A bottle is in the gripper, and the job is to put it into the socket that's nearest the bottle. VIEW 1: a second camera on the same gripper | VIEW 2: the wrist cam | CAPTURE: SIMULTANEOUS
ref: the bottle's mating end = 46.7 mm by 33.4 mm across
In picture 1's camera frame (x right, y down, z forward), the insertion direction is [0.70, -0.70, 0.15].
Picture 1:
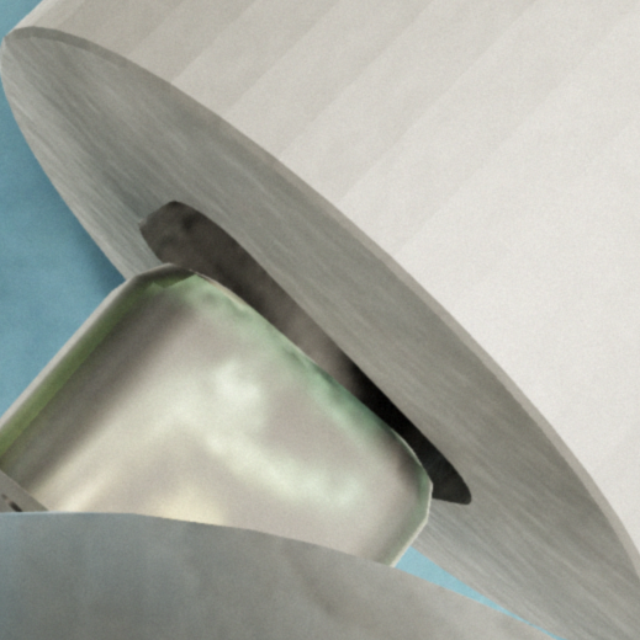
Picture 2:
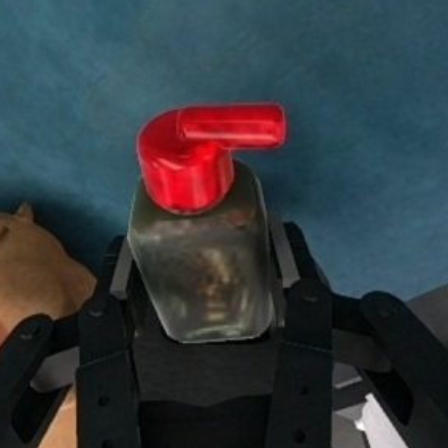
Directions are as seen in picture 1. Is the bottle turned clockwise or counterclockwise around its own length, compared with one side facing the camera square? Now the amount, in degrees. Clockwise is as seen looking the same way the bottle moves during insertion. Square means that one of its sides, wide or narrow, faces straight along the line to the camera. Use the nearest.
10° clockwise

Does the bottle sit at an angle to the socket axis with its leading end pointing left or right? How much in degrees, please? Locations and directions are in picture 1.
5° left

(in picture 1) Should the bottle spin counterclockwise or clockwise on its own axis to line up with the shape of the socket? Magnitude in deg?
2° clockwise

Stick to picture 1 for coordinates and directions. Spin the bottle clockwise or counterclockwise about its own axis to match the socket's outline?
Clockwise

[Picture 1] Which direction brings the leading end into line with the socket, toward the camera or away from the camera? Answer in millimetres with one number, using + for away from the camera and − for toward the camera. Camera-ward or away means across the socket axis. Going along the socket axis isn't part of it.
3.8

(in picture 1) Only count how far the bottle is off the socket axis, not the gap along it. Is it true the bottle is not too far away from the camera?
Yes
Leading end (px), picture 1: x=285, y=373
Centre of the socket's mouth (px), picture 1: x=296, y=356
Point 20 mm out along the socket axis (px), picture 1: x=188, y=468
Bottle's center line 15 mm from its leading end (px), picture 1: x=210, y=465
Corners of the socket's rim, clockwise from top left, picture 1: x=128, y=227, x=188, y=190, x=498, y=511, x=381, y=487
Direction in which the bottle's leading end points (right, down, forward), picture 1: [0.63, -0.76, 0.17]
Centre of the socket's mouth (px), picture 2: x=216, y=301
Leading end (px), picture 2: x=217, y=305
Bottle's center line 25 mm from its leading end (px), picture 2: x=210, y=274
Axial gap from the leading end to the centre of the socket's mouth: 3.4 mm
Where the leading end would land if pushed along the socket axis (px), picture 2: x=217, y=309
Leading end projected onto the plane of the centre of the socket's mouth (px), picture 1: x=303, y=354
